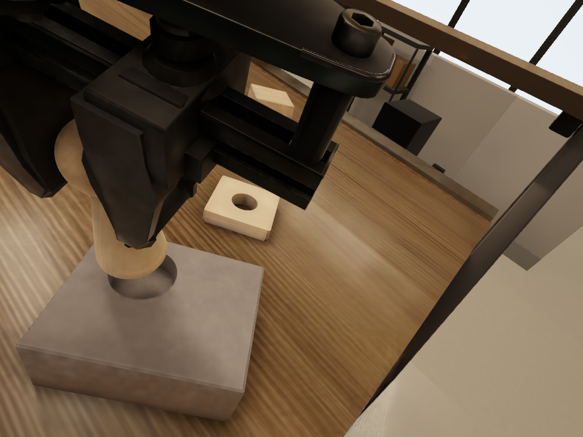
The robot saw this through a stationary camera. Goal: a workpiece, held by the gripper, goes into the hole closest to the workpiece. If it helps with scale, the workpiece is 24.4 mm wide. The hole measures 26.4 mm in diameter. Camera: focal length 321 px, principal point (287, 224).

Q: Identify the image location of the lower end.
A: (132, 248)

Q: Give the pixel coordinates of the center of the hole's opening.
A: (143, 272)

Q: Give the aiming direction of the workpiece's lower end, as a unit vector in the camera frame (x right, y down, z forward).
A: [-0.26, 0.52, 0.81]

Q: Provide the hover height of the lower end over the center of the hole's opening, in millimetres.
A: 17 mm

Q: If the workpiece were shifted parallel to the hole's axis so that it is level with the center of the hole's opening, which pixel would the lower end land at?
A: (132, 276)

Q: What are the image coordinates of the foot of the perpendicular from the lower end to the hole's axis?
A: (145, 245)

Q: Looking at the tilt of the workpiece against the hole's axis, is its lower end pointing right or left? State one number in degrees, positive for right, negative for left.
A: 7

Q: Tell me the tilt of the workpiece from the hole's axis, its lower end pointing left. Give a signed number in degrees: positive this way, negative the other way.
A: -7

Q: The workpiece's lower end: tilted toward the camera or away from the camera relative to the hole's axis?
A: Away

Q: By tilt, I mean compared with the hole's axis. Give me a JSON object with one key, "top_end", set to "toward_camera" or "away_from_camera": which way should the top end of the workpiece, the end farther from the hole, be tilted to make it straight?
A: {"top_end": "away_from_camera"}

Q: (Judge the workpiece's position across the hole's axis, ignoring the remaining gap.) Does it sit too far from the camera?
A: No.

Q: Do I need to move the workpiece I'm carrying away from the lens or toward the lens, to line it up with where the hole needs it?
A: I need to move it away from the lens.
